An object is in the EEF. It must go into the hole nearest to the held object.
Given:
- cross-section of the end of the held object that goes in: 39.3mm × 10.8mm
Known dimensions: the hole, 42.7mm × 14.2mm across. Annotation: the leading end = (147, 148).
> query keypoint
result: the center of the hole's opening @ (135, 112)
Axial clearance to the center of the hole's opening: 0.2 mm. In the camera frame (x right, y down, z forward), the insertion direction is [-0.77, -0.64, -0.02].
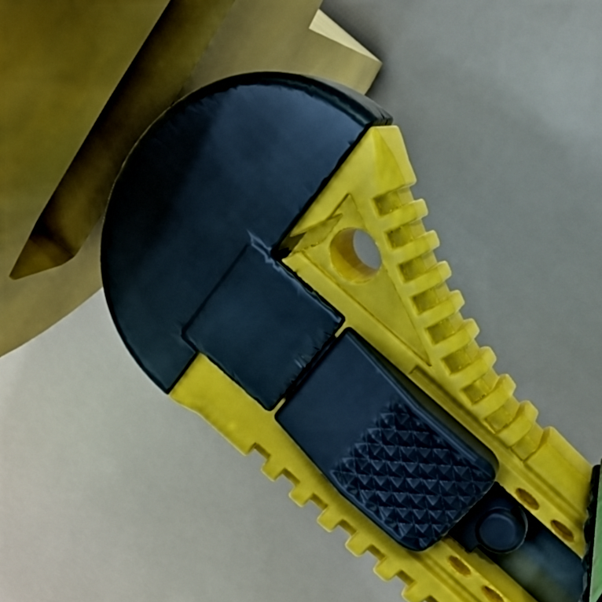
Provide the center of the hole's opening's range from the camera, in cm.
10.5 cm
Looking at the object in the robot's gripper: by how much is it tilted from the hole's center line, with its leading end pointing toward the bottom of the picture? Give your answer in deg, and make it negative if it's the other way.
-1
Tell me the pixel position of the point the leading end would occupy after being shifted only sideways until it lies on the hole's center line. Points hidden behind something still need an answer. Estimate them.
(137, 113)
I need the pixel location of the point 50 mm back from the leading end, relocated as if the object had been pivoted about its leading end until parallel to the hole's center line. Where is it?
(495, 440)
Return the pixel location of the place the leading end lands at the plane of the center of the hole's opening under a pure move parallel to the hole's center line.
(146, 146)
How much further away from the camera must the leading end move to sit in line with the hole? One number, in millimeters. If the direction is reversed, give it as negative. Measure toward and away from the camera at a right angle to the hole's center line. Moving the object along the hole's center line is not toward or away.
-8.7
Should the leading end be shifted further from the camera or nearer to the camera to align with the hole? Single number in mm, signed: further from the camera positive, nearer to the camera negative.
-8.7
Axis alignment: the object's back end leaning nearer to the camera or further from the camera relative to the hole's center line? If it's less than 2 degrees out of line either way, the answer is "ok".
ok
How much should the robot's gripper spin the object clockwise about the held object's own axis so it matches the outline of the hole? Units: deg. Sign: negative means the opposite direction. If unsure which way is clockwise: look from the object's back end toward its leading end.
-1
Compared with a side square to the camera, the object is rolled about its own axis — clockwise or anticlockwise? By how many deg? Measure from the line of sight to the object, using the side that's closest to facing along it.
Anticlockwise, 20 degrees
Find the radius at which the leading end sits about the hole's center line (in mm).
8.9 mm
